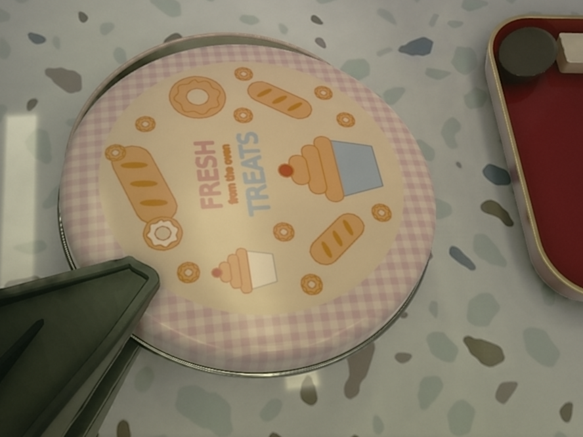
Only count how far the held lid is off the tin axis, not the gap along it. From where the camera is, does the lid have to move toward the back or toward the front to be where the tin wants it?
back
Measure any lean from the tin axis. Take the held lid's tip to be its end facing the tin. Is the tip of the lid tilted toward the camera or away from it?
toward
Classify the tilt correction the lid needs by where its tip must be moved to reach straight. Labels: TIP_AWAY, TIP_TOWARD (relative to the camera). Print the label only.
TIP_AWAY
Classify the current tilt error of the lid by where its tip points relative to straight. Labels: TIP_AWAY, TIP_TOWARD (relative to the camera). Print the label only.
TIP_TOWARD
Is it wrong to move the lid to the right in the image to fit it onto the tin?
Yes
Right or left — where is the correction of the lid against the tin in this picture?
Left
